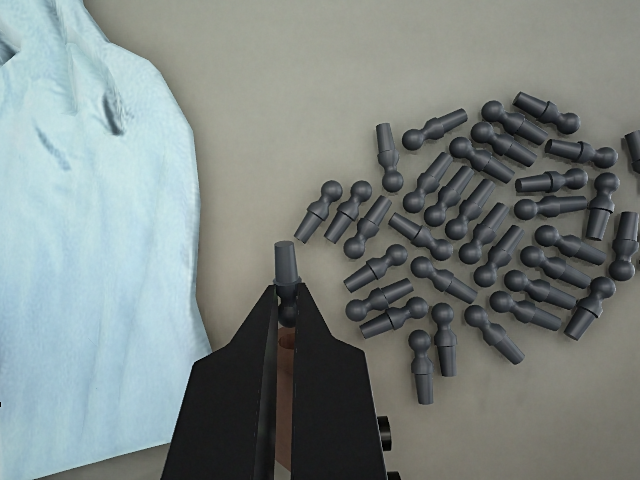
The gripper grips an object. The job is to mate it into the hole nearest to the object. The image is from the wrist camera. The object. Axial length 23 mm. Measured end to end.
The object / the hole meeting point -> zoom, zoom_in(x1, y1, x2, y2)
zoom_in(220, 200, 380, 360)
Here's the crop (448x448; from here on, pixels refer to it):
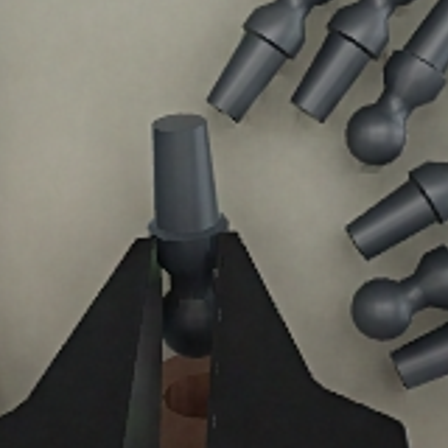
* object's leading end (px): (198, 353)
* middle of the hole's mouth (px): (206, 394)
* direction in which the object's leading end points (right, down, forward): [0.05, 0.94, 0.33]
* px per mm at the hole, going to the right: 10.5
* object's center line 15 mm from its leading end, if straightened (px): (190, 205)
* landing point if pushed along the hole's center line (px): (201, 397)
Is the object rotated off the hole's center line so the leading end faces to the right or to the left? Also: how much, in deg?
1° right
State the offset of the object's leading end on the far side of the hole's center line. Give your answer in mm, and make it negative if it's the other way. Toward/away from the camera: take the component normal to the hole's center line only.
-0.4
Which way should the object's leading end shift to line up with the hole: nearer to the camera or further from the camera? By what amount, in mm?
0.4 mm further
